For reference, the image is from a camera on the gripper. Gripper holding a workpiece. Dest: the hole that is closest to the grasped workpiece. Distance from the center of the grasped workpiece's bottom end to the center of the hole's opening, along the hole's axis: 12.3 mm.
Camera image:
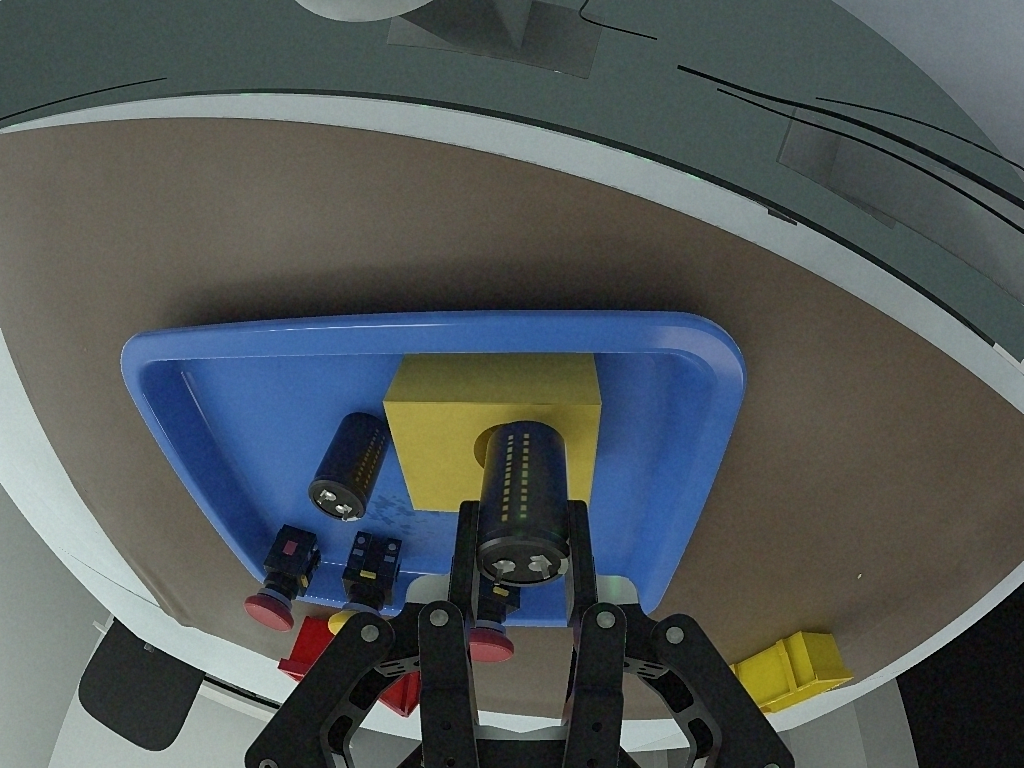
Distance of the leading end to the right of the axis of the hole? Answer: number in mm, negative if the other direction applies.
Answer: 5.5
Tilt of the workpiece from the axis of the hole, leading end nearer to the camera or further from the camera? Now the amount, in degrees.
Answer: 0 degrees
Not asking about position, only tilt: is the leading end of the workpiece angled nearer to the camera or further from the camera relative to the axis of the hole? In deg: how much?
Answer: 0 degrees
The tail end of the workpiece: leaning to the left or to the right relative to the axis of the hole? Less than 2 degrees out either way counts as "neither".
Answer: neither
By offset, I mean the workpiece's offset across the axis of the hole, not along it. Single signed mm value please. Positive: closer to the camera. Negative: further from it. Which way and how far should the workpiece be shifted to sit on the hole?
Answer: -15.1
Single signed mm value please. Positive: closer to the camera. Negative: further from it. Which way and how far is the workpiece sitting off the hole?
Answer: 15.1
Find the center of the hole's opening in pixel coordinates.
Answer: x=512, y=453
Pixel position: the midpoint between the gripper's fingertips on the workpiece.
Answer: x=522, y=514
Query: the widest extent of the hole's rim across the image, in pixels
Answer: 79 px
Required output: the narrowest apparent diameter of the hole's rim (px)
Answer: 56 px
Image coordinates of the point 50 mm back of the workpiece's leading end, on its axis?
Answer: x=522, y=560
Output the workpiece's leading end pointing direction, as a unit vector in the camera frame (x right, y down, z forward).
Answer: [0.05, -0.59, 0.81]
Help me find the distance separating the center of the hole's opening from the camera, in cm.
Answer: 19.1 cm
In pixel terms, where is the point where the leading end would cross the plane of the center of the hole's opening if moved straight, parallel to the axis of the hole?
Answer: x=527, y=427
